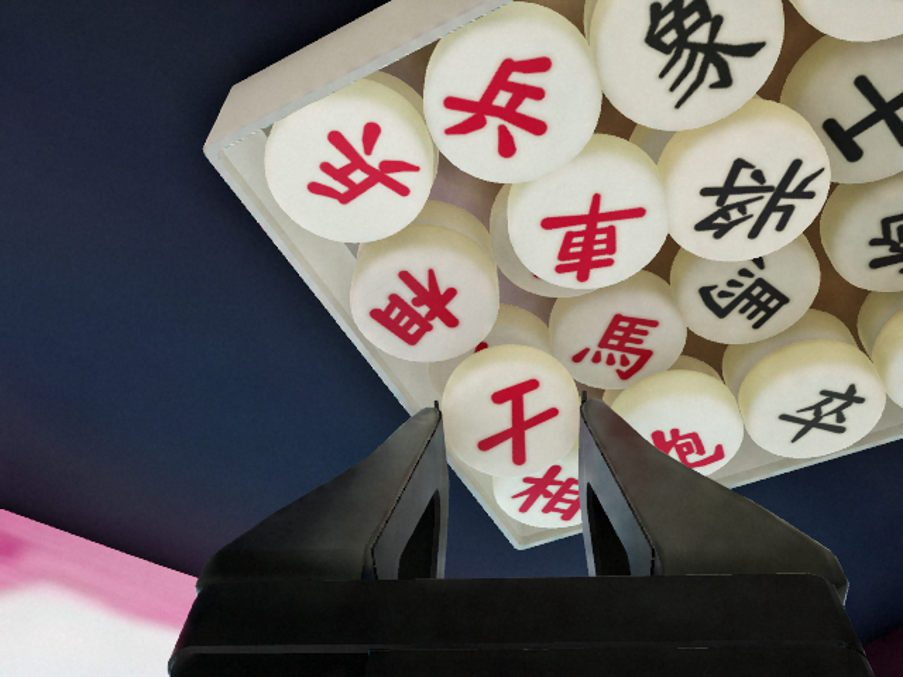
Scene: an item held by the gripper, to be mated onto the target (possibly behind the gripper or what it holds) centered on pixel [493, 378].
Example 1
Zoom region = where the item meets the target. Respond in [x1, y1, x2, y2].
[350, 220, 650, 520]
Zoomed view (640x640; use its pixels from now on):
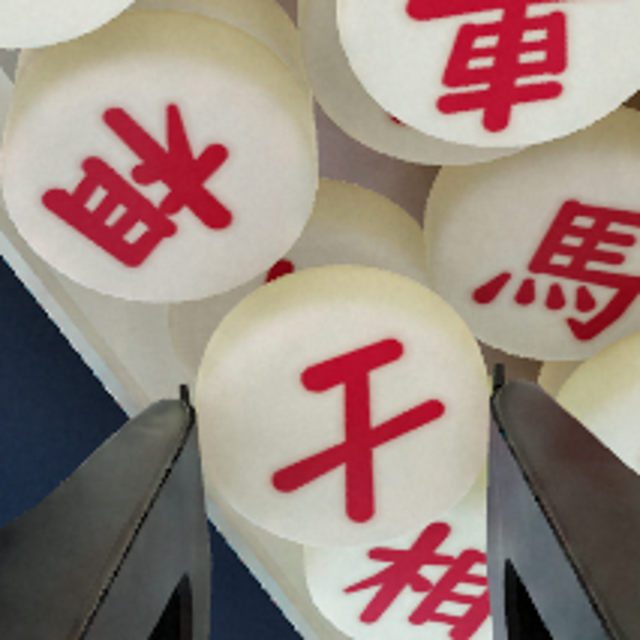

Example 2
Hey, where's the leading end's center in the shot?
(341, 381)

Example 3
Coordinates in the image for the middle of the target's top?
(305, 336)

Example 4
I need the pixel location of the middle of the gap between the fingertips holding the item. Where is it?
(342, 447)

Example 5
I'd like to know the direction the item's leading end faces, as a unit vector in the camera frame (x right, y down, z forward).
[0.03, -0.48, 0.88]

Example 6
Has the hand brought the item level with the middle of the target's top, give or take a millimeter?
No

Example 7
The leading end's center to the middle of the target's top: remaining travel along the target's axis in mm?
6 mm

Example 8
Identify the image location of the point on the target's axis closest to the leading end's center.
(307, 384)

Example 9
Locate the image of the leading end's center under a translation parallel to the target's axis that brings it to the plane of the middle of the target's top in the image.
(338, 334)

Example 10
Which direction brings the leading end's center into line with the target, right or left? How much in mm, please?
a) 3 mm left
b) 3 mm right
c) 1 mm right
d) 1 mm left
a

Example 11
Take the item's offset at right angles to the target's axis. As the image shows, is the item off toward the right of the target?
Yes

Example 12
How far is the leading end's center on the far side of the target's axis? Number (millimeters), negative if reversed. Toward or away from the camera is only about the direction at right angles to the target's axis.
0

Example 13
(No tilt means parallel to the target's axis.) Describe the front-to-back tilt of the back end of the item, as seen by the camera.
Leaning toward the camera

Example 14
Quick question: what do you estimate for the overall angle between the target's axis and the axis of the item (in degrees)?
12°
